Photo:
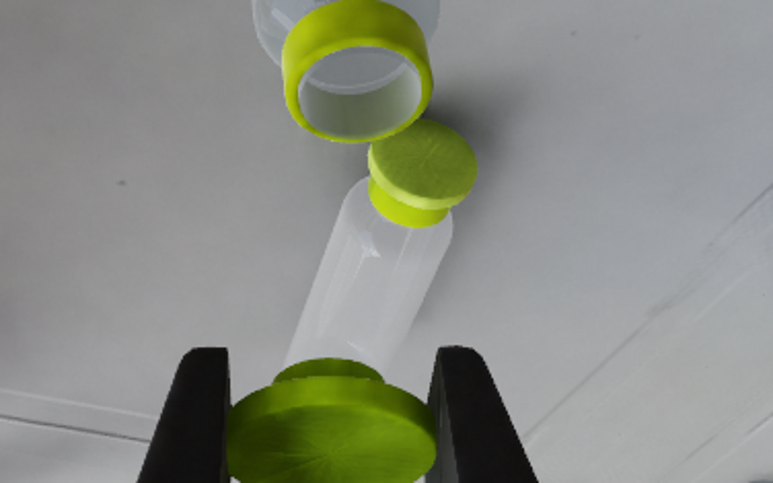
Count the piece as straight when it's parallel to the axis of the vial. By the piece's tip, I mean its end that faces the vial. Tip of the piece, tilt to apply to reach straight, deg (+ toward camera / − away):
-4°
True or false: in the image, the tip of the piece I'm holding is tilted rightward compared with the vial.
True
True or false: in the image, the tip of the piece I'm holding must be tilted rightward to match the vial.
False
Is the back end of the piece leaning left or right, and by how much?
Left, 6°
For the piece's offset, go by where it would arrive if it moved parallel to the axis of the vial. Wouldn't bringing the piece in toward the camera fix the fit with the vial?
Yes
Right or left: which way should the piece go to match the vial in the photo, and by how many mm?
Right, 6.2 mm
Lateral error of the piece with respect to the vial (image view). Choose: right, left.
Left
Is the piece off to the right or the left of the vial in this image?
The left
